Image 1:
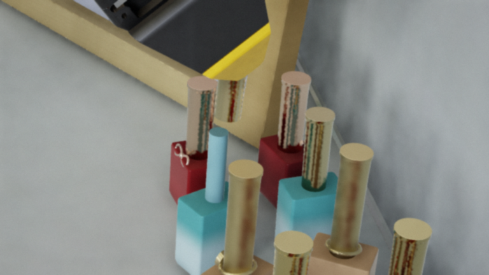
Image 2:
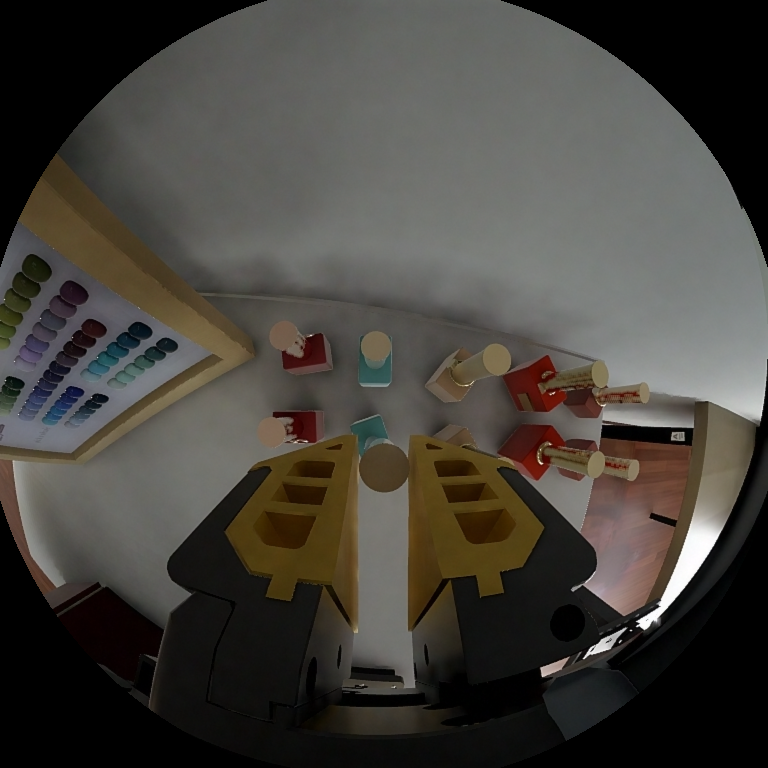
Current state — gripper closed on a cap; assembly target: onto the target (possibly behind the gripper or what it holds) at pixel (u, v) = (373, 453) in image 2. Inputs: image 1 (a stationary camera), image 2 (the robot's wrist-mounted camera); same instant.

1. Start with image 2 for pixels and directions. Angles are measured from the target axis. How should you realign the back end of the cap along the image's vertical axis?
Tilt it down

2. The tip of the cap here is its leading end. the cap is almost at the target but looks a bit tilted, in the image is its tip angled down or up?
its tip is angled down.

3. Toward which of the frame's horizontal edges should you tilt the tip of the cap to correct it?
Toward the top edge

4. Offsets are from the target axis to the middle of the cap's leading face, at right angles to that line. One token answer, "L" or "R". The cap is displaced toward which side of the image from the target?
R

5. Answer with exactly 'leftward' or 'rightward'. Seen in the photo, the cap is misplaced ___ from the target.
rightward

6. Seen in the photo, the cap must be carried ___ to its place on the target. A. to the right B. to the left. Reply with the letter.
B

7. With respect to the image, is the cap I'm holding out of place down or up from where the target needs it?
up

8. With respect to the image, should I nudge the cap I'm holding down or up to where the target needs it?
down
